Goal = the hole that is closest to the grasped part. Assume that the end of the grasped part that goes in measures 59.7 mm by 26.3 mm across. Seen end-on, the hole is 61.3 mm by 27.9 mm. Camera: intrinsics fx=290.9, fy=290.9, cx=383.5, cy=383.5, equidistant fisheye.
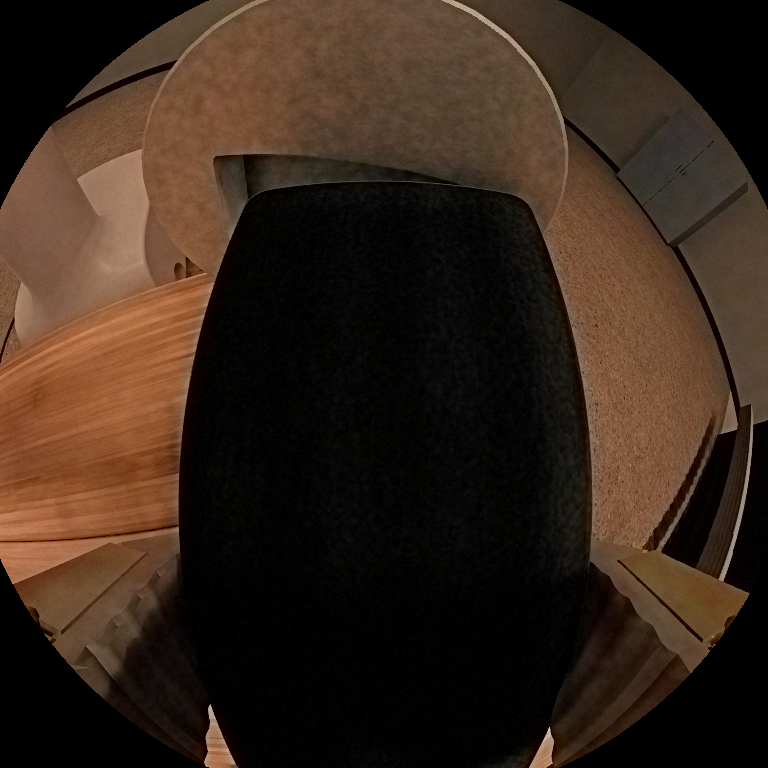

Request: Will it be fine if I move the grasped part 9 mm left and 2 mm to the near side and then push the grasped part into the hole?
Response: No. Turn the grasped part 14° clockwise, as seen from its rear end. Then make that move, and push it straight in.
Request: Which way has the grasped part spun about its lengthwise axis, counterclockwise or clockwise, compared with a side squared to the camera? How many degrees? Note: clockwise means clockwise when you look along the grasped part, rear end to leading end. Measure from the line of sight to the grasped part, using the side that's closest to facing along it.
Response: counterclockwise, 1°
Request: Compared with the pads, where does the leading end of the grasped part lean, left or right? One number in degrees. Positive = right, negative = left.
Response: 0
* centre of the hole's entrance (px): (347, 210)
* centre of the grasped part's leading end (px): (386, 220)
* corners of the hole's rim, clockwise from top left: (211, 156), (493, 196), (445, 266), (230, 242)
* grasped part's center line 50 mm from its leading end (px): (382, 444)
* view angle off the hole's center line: 39°
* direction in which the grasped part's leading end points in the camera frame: [0.02, -0.96, 0.28]
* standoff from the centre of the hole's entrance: 1 mm
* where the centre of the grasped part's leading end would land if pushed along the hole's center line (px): (386, 217)
